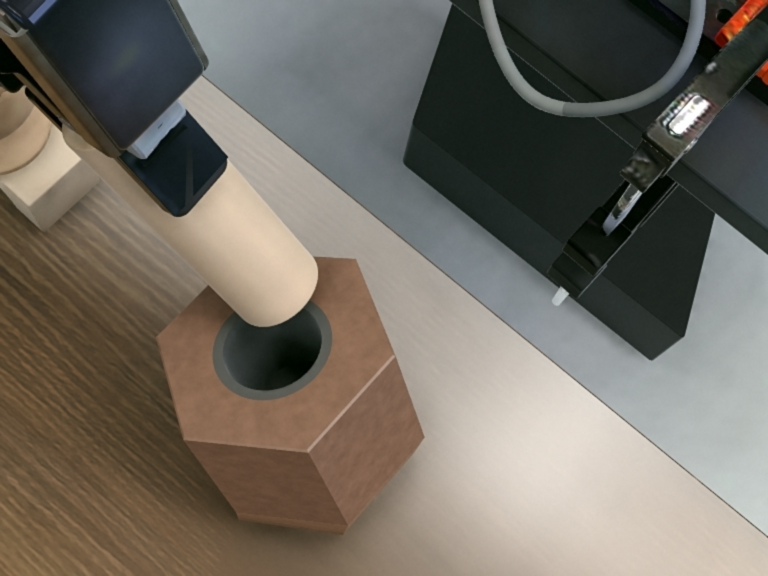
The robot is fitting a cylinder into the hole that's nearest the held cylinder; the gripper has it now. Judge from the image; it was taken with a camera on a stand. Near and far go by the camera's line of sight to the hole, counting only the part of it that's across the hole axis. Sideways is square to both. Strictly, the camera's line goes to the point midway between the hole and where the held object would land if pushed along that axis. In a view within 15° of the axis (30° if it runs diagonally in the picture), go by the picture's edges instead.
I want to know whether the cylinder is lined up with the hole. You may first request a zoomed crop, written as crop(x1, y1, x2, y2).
crop(100, 150, 420, 470)
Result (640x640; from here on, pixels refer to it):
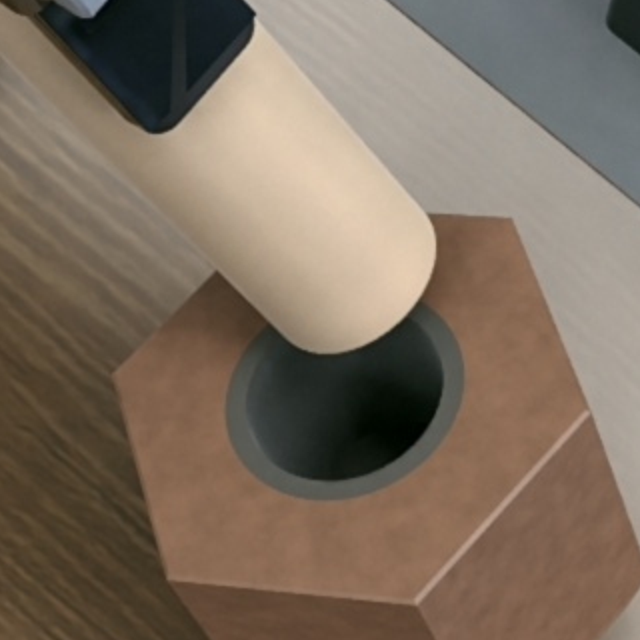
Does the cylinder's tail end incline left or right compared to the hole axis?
left
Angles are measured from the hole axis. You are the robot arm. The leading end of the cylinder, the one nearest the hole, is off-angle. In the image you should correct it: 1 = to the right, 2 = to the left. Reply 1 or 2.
2
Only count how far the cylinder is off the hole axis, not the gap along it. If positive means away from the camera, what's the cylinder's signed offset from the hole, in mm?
+15.7 mm
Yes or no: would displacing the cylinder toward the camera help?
Yes
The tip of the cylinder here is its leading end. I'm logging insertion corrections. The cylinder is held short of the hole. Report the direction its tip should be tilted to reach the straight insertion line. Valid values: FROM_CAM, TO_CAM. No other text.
FROM_CAM
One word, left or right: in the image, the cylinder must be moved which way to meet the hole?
left
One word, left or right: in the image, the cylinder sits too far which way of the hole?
right
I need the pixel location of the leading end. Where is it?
[356, 276]
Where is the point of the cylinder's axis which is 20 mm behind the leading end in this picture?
[290, 206]
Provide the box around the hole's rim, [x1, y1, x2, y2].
[245, 304, 443, 481]
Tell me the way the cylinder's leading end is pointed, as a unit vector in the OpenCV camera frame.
[0.44, 0.53, 0.72]
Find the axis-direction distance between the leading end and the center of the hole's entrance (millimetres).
4.1 mm
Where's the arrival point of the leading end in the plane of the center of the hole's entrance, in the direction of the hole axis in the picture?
[363, 290]
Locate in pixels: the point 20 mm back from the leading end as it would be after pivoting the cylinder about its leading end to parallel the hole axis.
[322, 204]
